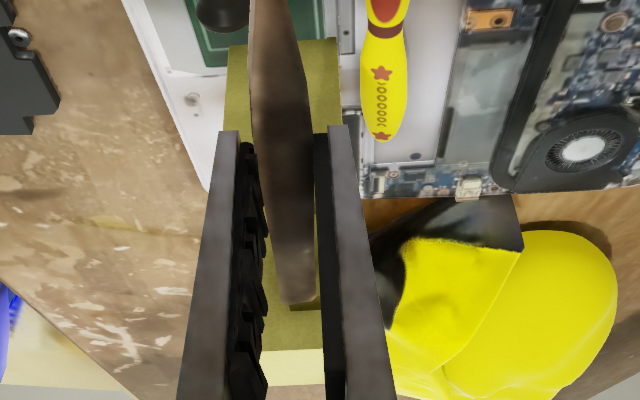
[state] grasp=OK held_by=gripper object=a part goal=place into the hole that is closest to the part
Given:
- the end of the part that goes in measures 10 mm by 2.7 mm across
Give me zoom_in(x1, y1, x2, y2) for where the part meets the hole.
zoom_in(250, 220, 350, 320)
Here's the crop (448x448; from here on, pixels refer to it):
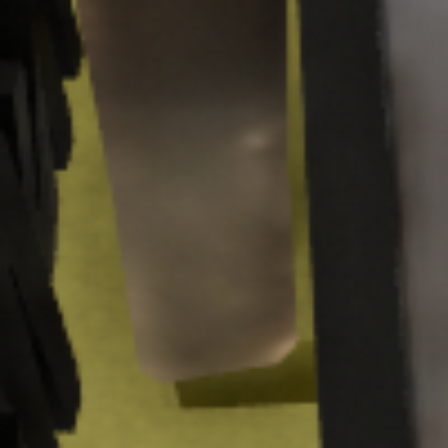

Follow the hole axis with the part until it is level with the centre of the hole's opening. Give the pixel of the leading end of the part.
[219, 367]

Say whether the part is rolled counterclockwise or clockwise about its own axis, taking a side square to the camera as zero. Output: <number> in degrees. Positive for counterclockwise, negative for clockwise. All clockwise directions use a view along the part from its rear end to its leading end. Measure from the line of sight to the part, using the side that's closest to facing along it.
+4

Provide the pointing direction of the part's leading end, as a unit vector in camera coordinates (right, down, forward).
[0.02, 0.62, 0.79]

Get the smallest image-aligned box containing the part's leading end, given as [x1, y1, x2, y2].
[142, 330, 292, 386]

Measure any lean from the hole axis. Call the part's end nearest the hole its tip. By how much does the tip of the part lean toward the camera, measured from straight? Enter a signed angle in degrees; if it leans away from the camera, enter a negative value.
6°

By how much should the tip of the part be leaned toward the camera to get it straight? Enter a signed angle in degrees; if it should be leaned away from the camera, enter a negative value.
-6°

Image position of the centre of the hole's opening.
[254, 373]

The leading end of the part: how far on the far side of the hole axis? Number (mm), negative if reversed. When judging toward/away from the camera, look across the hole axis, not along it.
+1

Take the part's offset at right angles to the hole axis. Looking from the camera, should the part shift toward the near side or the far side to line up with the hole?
Near side

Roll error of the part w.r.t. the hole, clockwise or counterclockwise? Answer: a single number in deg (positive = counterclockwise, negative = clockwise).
+9

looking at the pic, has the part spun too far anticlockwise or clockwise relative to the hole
anticlockwise

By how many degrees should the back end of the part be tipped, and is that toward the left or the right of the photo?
4°, toward the left.

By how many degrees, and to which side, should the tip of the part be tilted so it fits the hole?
4° to the right

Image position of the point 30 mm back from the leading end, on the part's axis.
[191, 87]

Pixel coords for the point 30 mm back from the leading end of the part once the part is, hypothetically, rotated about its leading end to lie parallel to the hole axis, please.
[164, 147]

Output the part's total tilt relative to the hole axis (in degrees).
7°
